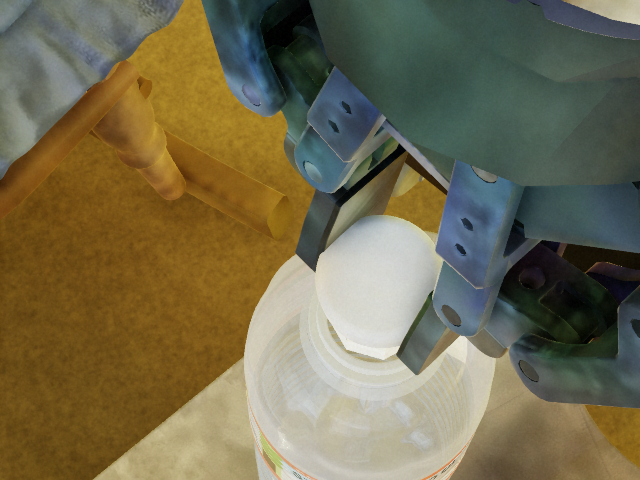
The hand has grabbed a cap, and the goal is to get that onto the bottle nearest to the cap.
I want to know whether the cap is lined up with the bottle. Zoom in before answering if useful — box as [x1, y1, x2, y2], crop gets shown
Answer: [290, 200, 490, 400]
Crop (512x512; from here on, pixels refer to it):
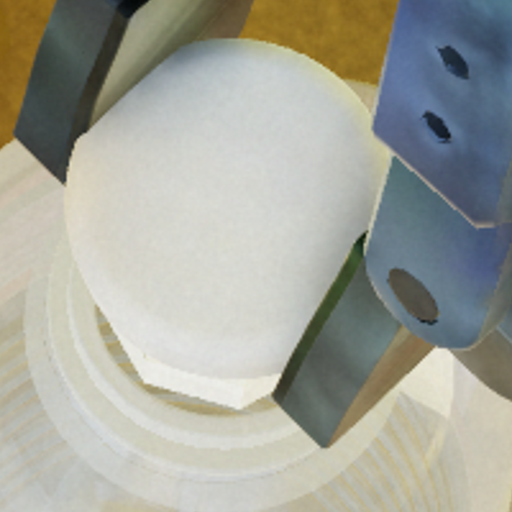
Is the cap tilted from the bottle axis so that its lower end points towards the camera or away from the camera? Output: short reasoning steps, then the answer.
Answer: Lower end at (235, 217)
10 mm back along its center line: (228, 197)
If it were straight, that would be at (242, 181)
The difference has a component of 17.7 px towards the camera
At about 11.4 px/mm, that's 17.7 / 11.4 = 1.6 mm
Its tail end leans asin(1.6 / 10) = 9° that way, so its lower end points away from the camera
Answer: away
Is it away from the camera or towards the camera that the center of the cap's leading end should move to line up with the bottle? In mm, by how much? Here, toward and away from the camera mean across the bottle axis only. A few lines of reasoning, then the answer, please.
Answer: Lower end at (235, 217), bottle at (227, 262)
Gap along the axis ≈ 13.0 mm
Pushed straight on, it lands at (228, 261)
Its miss has a component of 1.3 px away from the camera
Scale that way ≈ 10.8 px/mm
Offset = 1.3 / 10.8 = 0.1 mm
Answer: towards, 0.1 mm
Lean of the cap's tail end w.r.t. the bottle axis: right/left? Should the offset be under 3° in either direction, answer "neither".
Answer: left
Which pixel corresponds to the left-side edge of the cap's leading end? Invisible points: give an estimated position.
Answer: (74, 191)
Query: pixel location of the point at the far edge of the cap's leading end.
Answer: (261, 57)
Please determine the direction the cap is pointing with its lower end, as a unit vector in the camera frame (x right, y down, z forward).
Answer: [0.10, 0.19, 0.98]
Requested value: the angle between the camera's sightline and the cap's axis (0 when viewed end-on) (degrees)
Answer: 10°
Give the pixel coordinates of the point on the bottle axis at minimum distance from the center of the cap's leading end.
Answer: (235, 218)
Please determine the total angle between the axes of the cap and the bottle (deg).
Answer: 10°
